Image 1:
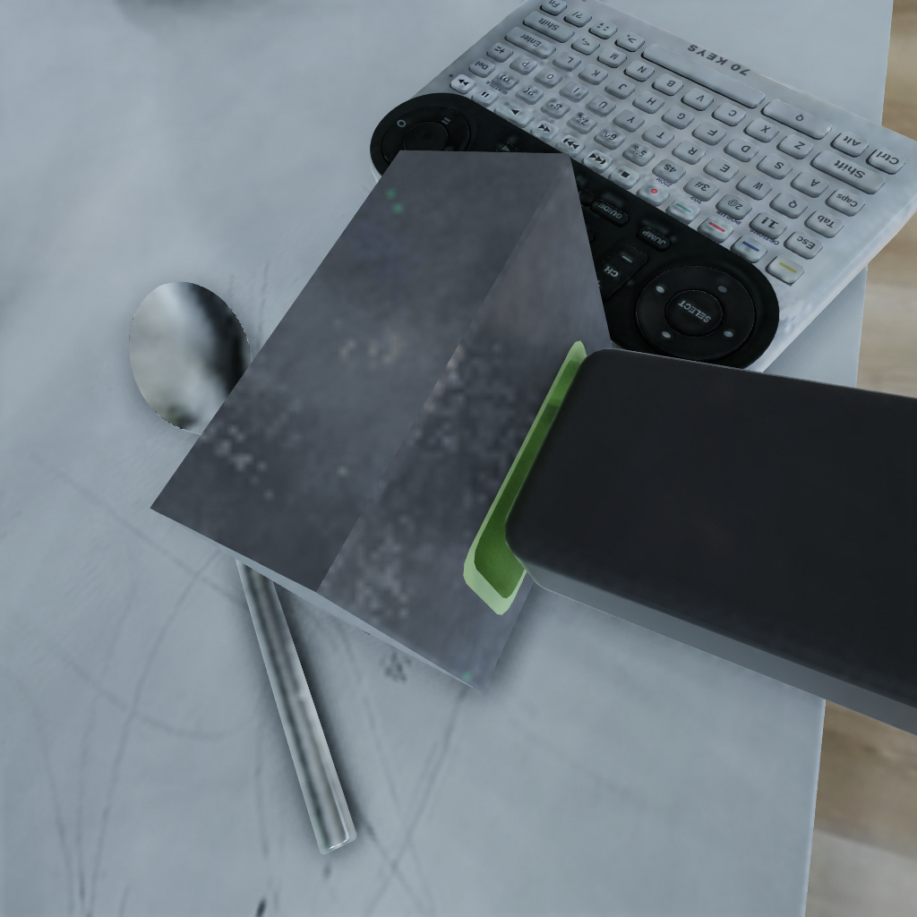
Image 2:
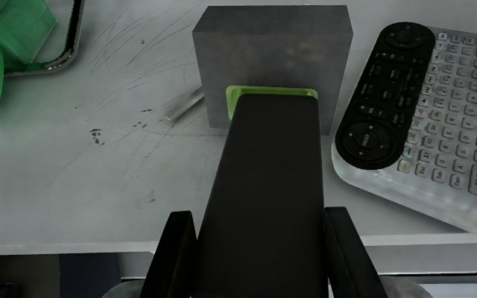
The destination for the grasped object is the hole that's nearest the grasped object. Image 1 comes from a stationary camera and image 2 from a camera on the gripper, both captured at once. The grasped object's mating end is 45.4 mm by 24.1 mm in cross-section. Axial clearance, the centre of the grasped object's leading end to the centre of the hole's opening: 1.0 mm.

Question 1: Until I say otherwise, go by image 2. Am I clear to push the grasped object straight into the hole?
Not yet. Shift the grasped object 4.4 mm left. Then slide it straight in.
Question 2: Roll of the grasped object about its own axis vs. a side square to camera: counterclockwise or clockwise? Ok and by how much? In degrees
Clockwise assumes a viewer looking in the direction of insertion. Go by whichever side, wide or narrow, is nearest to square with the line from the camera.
Counterclockwise, 3.4 degrees
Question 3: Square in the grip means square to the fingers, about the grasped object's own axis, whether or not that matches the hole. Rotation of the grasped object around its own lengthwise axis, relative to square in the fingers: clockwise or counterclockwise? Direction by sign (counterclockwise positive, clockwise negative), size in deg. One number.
-0.6
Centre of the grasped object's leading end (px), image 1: (554, 462)
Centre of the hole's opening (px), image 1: (540, 479)
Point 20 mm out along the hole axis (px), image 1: (639, 509)
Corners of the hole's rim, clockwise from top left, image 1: (574, 348), (595, 417), (508, 604), (468, 560)
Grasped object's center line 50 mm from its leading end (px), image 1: (838, 540)
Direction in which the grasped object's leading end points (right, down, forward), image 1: [-0.82, -0.25, 0.51]
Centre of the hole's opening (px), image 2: (270, 106)
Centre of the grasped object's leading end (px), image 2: (277, 108)
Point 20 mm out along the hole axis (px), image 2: (266, 129)
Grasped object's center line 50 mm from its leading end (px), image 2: (270, 174)
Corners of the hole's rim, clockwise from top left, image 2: (230, 87), (312, 91), (307, 124), (233, 120)
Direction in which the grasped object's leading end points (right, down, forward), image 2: [0.17, -0.72, 0.68]
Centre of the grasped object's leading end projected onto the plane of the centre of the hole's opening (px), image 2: (277, 107)
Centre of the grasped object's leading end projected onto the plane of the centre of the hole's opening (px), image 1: (549, 460)
